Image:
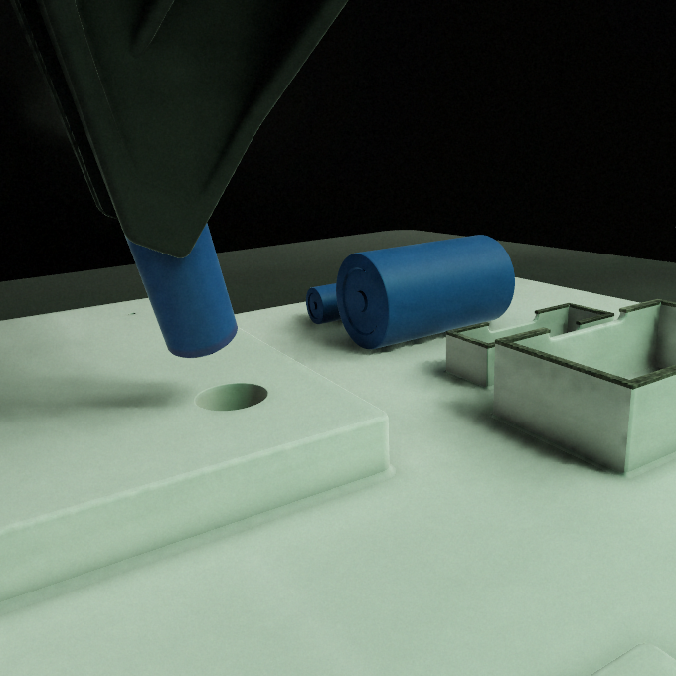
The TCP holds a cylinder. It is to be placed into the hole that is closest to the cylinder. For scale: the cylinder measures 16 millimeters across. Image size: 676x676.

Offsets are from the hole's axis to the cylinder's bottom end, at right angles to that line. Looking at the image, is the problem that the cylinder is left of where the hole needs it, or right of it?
It's left of it.

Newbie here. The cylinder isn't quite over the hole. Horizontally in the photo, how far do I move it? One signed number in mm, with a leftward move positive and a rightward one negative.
-5 mm

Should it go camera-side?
No.

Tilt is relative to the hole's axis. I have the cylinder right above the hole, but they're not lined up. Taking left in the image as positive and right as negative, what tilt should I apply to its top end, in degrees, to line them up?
-10.1°

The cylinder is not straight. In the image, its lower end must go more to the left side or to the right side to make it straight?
left

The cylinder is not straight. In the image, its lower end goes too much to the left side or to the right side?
right

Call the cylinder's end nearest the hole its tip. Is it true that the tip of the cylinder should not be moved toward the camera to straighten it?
No
